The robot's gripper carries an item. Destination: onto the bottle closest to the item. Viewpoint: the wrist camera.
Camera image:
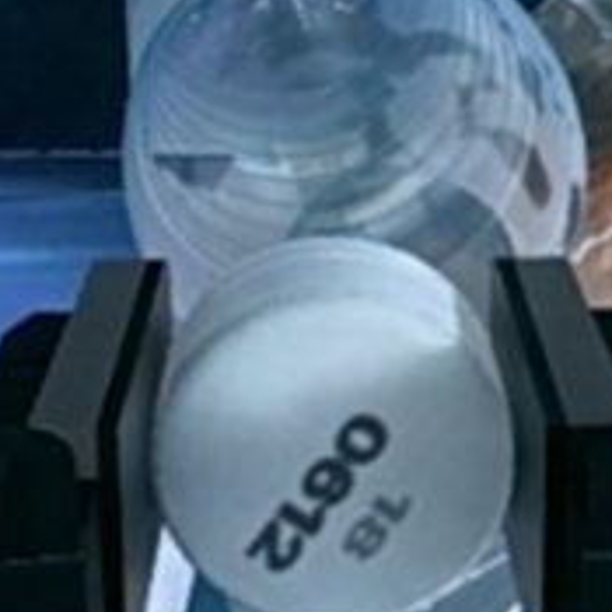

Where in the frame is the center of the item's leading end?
(330, 389)

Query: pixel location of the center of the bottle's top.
(421, 342)

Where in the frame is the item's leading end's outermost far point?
(377, 534)

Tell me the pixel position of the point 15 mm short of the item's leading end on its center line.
(332, 465)

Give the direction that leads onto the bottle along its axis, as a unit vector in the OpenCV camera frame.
[-0.13, -0.30, 0.95]

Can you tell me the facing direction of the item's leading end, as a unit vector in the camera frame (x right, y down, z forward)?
[0.00, -0.22, 0.98]

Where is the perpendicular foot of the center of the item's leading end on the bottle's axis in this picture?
(444, 403)

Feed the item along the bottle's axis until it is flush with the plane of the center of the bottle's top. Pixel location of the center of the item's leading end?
(315, 329)

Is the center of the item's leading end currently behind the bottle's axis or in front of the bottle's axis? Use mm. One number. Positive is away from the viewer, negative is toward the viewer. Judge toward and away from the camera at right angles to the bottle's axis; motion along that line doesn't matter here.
-5.1

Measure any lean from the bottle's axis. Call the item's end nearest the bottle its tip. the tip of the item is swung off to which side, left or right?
right

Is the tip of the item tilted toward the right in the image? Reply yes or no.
yes

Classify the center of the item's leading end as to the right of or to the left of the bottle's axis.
Left

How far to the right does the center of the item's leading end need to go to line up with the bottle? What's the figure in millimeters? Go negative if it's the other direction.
9.6

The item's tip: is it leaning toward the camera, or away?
away
